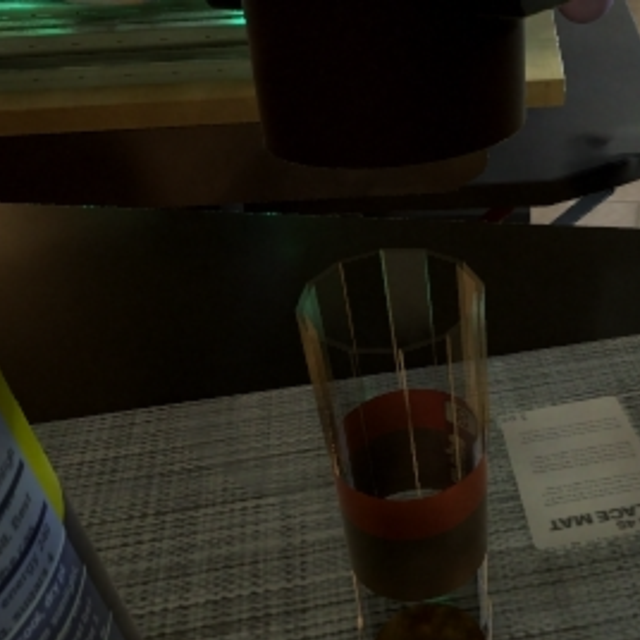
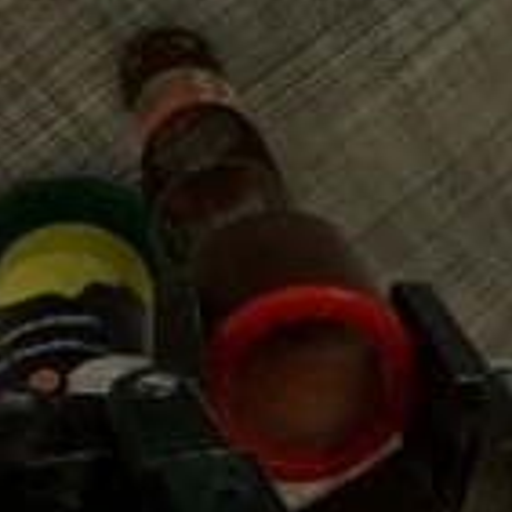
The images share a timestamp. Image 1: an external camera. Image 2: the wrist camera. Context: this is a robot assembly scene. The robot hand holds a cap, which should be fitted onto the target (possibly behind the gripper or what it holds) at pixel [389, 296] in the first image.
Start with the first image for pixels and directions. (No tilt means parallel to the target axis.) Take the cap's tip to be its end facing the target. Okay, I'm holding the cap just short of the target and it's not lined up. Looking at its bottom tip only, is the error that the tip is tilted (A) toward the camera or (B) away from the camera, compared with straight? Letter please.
A

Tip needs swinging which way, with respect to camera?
Away from the camera.

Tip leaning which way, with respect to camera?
Toward the camera.

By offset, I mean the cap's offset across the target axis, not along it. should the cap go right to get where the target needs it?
no

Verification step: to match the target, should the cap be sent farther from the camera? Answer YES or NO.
YES
